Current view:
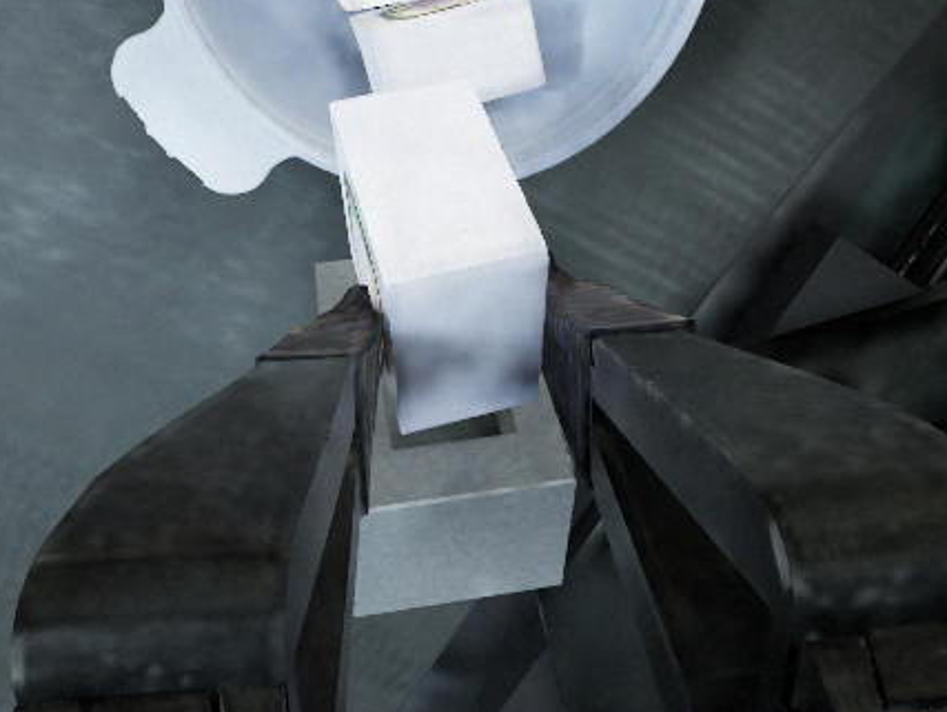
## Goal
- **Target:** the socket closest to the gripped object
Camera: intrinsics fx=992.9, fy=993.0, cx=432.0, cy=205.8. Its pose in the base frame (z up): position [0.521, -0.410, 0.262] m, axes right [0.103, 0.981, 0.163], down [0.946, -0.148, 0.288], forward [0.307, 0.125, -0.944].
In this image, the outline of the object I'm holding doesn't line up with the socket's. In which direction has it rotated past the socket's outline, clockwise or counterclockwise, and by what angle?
Counterclockwise, 6.1°.
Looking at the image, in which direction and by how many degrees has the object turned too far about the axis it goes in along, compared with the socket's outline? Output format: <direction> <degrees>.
counterclockwise 6.1
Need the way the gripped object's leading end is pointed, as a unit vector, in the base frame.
[0.87, 0.03, -0.49]
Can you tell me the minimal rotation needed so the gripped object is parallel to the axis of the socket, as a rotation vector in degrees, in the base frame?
[-1, -3, -1]
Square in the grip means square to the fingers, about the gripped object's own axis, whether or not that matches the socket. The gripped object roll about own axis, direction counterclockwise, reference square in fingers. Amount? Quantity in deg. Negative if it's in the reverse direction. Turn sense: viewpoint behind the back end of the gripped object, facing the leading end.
+10.7
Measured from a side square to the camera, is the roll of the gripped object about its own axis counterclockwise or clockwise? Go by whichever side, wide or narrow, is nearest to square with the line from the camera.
Counterclockwise
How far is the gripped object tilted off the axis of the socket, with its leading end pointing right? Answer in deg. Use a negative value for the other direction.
+1.0
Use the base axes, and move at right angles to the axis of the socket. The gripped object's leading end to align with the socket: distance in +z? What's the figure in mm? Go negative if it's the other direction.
-16.8
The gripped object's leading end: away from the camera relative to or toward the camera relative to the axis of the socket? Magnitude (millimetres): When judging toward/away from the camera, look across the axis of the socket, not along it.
Toward, 18.9 mm
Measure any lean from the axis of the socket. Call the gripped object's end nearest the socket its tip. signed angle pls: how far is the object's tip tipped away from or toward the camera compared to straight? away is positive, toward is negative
+3.3°
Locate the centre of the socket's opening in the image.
(438, 355)
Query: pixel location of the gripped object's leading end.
(438, 325)
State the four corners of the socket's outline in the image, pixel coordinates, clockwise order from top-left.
(367, 289), (479, 274), (519, 432), (389, 450)
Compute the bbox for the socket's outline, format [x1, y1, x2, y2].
[367, 274, 519, 450]
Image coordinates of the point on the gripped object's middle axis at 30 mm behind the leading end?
(431, 202)
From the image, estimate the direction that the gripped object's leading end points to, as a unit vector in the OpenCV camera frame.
[0.04, 0.68, 0.73]
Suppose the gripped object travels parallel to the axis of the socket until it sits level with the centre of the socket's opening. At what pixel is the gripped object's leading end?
(441, 435)
